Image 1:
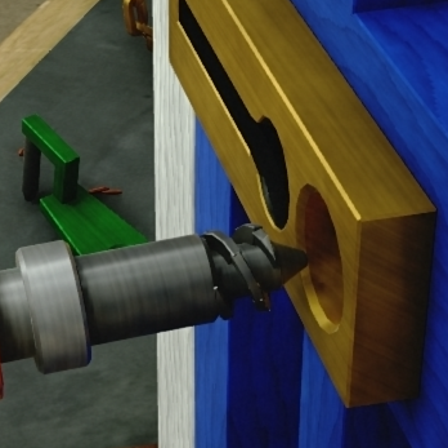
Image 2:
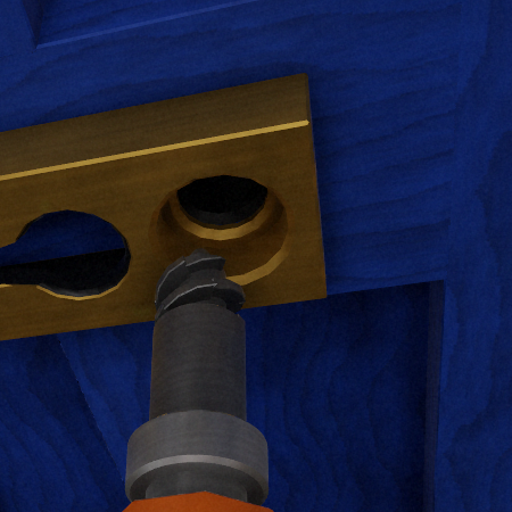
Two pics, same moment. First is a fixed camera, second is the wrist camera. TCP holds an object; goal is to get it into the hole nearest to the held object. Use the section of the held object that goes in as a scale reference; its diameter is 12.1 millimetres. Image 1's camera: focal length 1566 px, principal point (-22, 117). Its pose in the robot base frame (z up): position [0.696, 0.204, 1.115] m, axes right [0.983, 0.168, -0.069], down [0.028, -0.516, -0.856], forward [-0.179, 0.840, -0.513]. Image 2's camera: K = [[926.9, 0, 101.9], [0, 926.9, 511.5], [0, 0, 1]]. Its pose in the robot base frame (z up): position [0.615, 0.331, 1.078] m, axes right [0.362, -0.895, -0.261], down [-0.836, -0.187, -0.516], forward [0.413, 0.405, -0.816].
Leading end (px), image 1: (306, 258)
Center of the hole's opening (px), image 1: (321, 258)
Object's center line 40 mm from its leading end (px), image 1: (13, 314)
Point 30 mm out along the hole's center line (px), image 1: (97, 289)
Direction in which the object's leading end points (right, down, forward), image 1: [0.98, -0.18, 0.05]
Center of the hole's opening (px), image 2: (221, 232)
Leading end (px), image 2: (200, 252)
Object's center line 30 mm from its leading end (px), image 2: (197, 437)
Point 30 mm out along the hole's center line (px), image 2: (218, 409)
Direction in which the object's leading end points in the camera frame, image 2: [0.06, -0.89, 0.46]
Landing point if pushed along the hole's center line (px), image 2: (200, 248)
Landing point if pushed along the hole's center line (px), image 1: (312, 257)
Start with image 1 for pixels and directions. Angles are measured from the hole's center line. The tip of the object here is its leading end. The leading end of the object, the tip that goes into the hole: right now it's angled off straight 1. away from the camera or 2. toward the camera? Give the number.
2
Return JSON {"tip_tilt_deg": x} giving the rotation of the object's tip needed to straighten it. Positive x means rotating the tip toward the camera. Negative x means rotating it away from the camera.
{"tip_tilt_deg": -2}
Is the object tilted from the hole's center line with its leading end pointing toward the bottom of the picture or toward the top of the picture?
Up
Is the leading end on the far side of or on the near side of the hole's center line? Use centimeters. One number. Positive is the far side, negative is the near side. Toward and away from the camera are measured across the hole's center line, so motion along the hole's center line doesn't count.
0.4
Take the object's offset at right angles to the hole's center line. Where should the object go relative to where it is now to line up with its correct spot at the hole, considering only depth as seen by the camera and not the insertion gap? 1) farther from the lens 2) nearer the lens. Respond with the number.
2
